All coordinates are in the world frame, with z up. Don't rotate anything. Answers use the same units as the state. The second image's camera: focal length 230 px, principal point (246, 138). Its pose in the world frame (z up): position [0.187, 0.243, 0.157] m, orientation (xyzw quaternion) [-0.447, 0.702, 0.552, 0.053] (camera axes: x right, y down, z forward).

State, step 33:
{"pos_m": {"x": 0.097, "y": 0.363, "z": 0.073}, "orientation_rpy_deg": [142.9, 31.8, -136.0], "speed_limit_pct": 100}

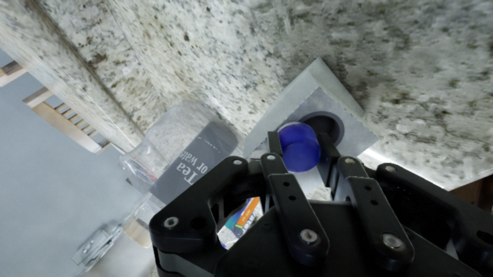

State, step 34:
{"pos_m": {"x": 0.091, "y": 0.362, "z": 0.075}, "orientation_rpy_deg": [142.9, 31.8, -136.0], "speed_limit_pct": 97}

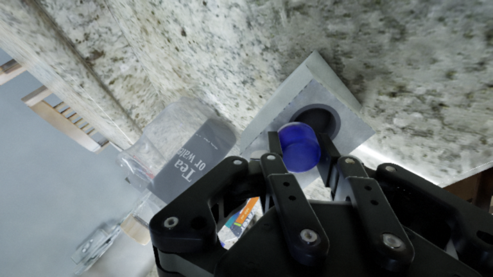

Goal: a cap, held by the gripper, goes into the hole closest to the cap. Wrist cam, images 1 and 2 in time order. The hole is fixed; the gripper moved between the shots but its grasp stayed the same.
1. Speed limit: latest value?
97%

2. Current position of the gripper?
{"x": 0.091, "y": 0.362, "z": 0.075}
